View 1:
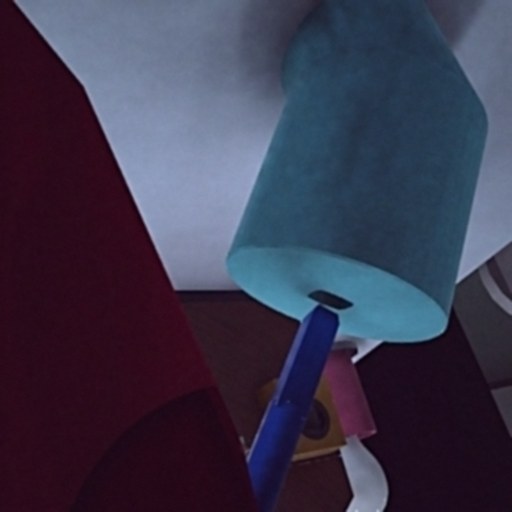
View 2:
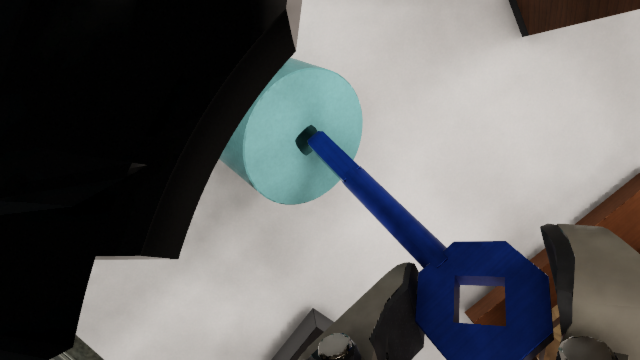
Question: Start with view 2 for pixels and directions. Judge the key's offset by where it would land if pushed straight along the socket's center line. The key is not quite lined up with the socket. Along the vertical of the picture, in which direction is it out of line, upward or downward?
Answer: Upward

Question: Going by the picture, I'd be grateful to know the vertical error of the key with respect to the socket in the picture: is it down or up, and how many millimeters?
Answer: Up, 1.7 mm

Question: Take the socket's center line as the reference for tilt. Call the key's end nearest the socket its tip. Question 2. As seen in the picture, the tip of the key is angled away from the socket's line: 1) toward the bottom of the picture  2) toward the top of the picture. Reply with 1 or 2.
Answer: 2
